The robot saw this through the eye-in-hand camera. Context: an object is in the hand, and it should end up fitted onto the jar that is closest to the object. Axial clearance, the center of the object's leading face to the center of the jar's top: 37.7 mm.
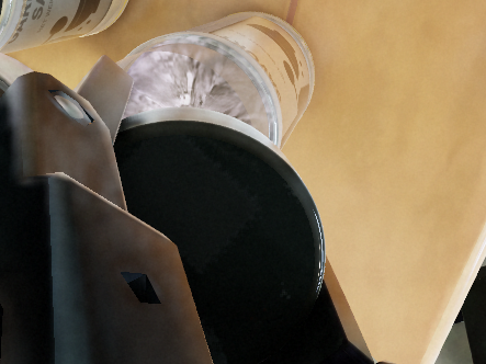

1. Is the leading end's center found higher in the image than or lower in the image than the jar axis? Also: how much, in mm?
Lower, 7.7 mm
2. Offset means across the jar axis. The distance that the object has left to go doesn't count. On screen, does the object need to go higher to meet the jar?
Yes
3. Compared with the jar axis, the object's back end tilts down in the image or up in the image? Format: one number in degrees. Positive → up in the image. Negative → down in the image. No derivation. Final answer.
3
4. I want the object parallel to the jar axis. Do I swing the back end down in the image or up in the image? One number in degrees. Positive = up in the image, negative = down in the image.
-3
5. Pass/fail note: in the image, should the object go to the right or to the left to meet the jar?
To the left
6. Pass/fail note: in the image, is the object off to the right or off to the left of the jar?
Off to the right
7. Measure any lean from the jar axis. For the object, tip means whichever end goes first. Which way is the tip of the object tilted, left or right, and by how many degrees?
Left, 19 degrees
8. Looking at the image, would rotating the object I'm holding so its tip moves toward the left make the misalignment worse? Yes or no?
Yes
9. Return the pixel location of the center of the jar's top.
(183, 132)
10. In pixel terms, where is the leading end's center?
(180, 237)
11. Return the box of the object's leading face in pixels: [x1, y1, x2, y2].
[49, 106, 309, 348]
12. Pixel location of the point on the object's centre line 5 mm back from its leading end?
(180, 248)
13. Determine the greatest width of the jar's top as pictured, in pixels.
189 px
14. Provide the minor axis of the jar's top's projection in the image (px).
172 px
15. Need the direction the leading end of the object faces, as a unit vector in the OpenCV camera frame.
[-0.01, -0.35, 0.94]
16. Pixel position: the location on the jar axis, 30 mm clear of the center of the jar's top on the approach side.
(132, 173)
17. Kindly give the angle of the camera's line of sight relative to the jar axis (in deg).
24°
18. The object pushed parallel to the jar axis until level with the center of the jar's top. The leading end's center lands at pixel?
(232, 169)
